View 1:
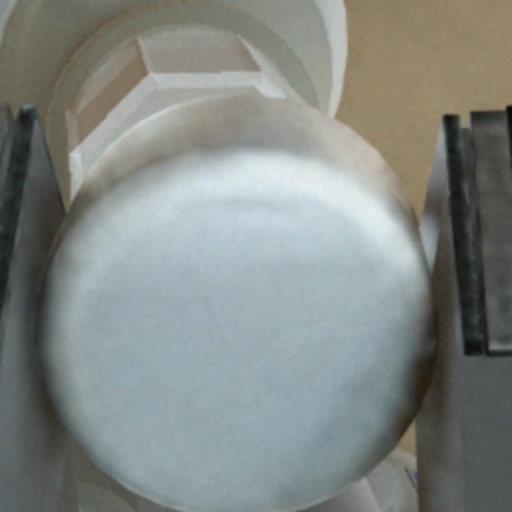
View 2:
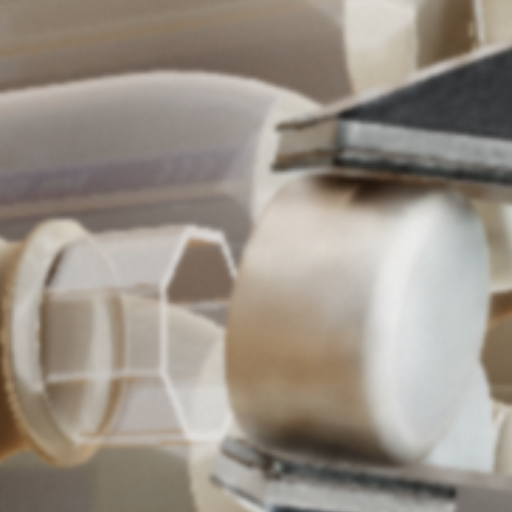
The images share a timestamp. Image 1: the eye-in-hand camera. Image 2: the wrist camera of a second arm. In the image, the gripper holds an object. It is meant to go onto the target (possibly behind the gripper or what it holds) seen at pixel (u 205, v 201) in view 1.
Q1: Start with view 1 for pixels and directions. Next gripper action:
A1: Tilt the object's back end 9° right and 7° to the far side, pivoting on its leading end. Move the object 1.1 mm left and 3.6 mm to the near side. Then guide it straight on.
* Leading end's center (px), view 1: [242, 267]
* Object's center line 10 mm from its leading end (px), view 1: [237, 311]
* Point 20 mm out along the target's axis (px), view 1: [237, 290]
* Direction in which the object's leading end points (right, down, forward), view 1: [0.03, -0.35, 0.94]
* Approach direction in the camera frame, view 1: [-0.16, -0.40, 0.90]
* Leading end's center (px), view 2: [288, 312]
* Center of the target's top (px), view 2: [205, 335]
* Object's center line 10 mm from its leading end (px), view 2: [371, 323]
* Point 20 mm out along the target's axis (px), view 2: [375, 323]
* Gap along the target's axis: 8.9 mm
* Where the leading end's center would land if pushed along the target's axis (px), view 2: [215, 317]
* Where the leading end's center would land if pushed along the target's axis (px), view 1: [227, 230]
